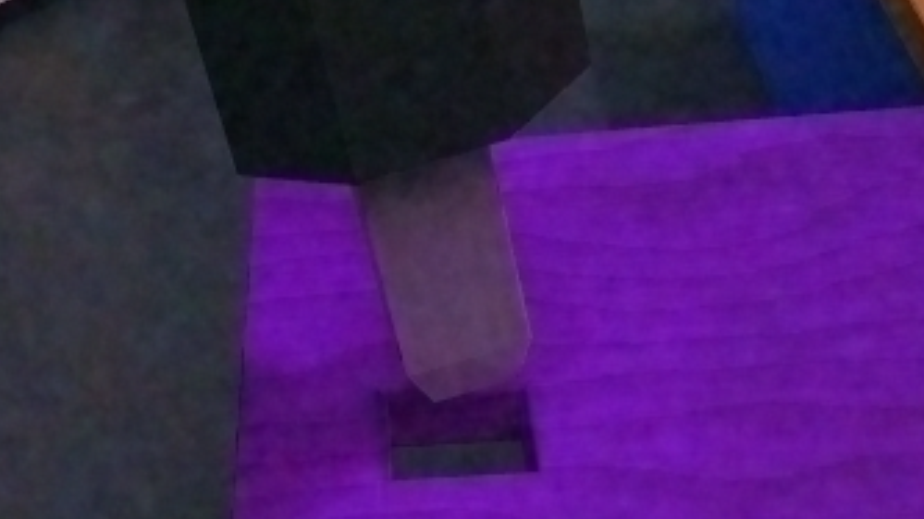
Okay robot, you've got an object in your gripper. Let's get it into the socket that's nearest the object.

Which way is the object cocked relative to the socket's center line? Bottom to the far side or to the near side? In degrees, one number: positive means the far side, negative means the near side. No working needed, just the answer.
-4
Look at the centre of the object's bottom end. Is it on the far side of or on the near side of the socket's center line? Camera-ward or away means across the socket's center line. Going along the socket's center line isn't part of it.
Far side
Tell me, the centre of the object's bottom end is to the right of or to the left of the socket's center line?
Right
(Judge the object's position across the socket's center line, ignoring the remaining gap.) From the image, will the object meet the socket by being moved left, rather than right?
Yes
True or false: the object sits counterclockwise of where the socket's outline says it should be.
True.
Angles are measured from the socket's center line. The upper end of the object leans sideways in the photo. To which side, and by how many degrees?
Left, 10°
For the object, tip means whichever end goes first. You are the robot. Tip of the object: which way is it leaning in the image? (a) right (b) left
a
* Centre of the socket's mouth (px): [457, 427]
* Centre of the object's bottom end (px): [467, 371]
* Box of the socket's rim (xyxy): [383, 381, 537, 475]
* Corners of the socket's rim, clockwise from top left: [383, 389], [525, 381], [537, 467], [386, 475]
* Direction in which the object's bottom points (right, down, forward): [0.28, 0.79, 0.54]
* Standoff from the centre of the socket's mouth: 3.5 mm
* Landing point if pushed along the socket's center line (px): [468, 406]
